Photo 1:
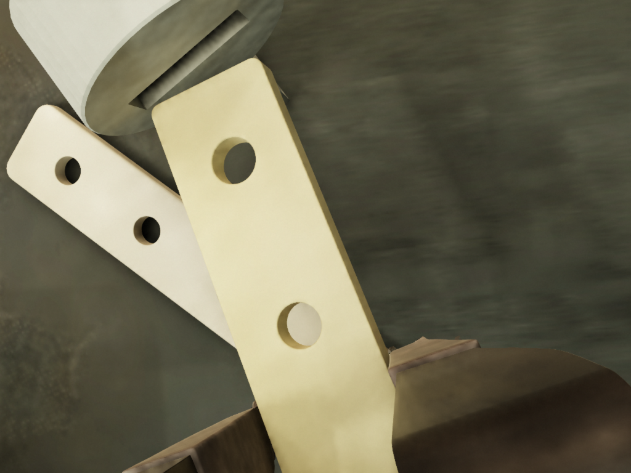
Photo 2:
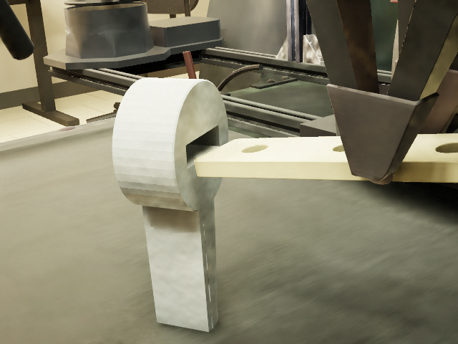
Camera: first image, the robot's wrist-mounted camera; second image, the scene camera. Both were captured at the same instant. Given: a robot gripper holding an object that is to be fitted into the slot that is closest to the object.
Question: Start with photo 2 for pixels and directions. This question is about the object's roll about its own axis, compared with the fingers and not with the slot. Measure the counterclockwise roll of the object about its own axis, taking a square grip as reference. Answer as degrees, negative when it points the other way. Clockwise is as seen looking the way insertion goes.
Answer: 2.8
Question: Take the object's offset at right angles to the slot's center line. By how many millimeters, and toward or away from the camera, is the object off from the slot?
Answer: 1 mm away from the camera.
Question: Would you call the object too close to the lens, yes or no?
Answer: No
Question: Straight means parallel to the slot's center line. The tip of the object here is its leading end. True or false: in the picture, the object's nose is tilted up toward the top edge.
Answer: False
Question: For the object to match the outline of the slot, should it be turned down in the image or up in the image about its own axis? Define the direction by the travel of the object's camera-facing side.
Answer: Up
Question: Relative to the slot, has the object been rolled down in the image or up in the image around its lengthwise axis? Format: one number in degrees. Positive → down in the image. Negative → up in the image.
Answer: 2.0
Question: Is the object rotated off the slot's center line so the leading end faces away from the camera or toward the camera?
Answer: Away
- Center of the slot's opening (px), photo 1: x=189, y=62
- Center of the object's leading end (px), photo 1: x=206, y=85
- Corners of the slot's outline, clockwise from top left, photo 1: x=127, y=104, x=237, y=9, x=250, y=21, x=146, y=109
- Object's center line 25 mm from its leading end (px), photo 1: x=246, y=189
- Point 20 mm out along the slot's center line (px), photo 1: x=245, y=136
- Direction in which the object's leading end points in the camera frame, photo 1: [-0.36, -0.92, 0.16]
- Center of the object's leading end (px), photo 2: x=214, y=157
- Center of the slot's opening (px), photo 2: x=203, y=145
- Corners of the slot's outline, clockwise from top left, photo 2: x=185, y=145, x=218, y=124, x=219, y=146, x=187, y=169
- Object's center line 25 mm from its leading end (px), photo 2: x=269, y=157
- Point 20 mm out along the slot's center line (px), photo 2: x=252, y=149
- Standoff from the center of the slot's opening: 5 mm
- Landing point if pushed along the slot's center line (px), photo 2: x=203, y=156
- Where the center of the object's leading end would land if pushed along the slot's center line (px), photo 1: x=194, y=67
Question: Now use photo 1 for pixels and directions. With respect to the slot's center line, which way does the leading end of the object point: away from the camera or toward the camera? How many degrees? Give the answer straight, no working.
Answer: 5.8 deg away
